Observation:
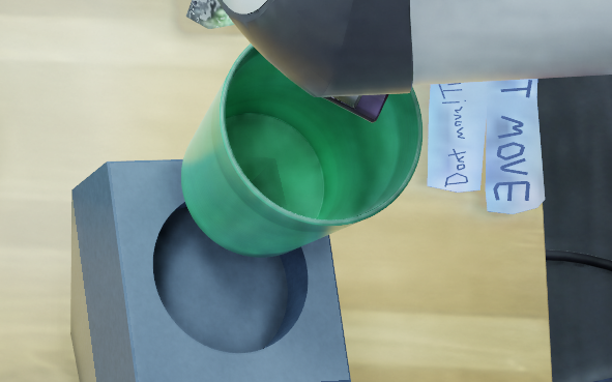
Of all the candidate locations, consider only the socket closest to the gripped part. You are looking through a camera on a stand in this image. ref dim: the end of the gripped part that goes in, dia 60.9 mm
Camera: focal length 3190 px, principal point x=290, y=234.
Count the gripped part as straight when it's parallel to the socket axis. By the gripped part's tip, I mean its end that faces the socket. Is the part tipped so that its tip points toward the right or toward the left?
Its tip points toward the right.
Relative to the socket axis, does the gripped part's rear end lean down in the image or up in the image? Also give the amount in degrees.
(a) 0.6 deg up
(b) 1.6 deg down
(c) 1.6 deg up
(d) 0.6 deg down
b
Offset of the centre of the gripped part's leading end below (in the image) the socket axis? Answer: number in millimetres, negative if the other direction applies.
-32.9
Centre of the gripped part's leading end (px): x=254, y=183
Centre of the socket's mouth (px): x=231, y=271
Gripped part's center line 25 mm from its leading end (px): x=273, y=166
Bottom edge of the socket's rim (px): x=230, y=352
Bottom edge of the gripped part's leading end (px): x=253, y=257
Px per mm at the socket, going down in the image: 2.6
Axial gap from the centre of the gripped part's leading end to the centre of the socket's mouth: 6.4 mm
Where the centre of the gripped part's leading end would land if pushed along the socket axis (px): x=247, y=188
